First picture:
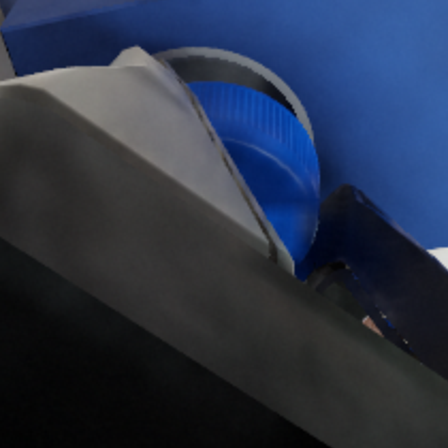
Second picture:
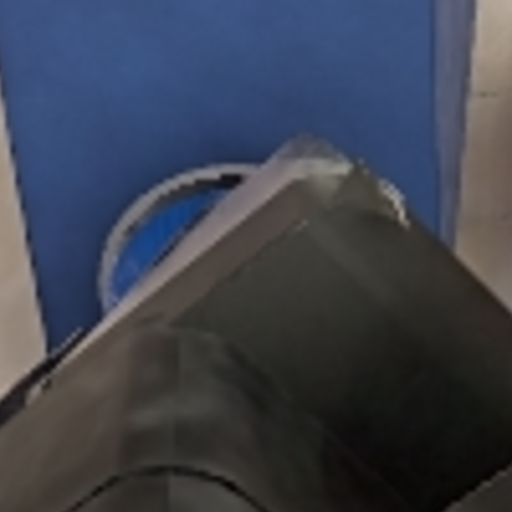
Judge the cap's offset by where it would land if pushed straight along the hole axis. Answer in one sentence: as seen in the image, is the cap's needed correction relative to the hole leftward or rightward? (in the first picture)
Its needed correction is leftward.
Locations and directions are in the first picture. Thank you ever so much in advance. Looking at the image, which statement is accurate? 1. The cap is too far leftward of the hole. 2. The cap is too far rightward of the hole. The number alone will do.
2
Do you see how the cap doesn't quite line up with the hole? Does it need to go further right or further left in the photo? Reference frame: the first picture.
It needs to go further left.
